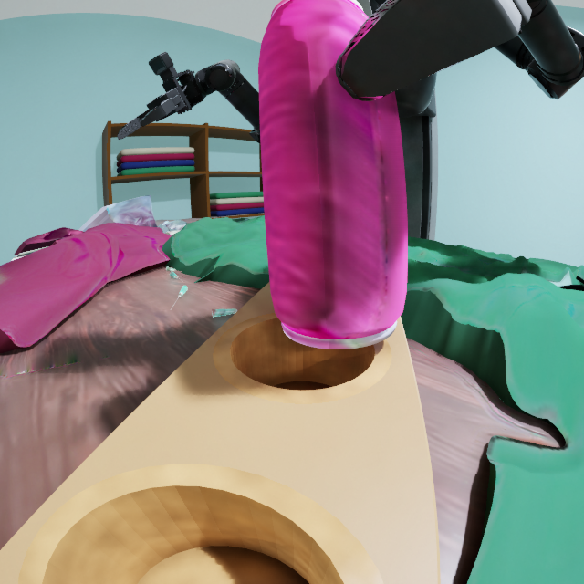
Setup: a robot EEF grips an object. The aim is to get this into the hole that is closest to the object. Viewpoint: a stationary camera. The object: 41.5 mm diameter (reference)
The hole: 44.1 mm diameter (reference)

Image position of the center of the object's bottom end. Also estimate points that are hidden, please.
(339, 323)

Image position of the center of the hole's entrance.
(302, 345)

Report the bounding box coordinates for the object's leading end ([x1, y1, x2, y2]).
[281, 304, 396, 350]

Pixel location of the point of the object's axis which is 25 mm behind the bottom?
(337, 244)

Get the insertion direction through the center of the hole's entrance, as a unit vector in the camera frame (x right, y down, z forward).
[0.01, 0.95, 0.33]

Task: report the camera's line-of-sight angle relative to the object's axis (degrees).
68 deg

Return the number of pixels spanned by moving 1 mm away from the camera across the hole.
1.6

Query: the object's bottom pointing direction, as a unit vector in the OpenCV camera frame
[0.07, 0.96, 0.27]

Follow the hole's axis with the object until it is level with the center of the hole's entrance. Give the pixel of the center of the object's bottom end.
(338, 335)

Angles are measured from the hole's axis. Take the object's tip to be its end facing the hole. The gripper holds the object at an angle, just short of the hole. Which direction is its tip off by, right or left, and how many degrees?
Right, 4 degrees

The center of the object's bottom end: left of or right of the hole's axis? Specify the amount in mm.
right, 11.2 mm

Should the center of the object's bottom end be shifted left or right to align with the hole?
left

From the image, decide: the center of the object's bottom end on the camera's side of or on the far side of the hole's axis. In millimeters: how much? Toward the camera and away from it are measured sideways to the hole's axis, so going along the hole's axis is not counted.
far side, 6.8 mm

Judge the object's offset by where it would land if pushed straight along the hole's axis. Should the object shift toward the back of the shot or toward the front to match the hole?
Toward the front
